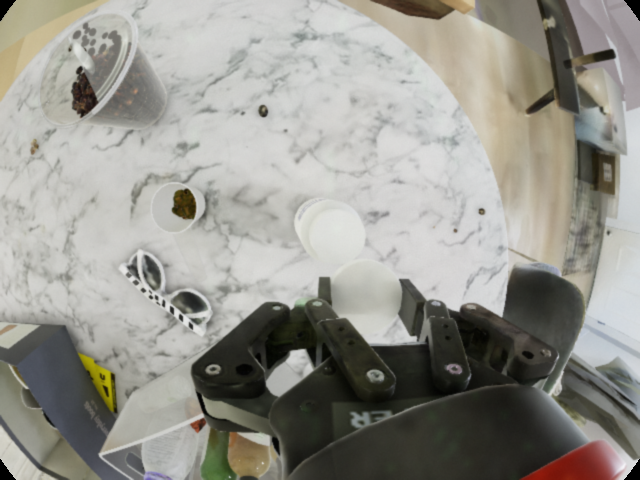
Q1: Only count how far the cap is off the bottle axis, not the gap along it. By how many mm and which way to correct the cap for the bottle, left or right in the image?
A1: 7.5 mm left
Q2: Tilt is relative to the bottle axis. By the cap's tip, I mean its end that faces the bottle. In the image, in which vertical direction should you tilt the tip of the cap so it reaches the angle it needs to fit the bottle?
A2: Up
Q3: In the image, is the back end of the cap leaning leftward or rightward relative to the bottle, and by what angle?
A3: Leftward, 9°
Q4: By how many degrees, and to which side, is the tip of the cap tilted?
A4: 9° to the right
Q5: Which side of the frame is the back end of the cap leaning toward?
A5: Left
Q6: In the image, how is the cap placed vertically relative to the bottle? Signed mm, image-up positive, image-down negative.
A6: -30.9 mm
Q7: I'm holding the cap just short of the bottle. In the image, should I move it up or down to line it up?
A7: up
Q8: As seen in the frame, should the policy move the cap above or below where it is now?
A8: Above
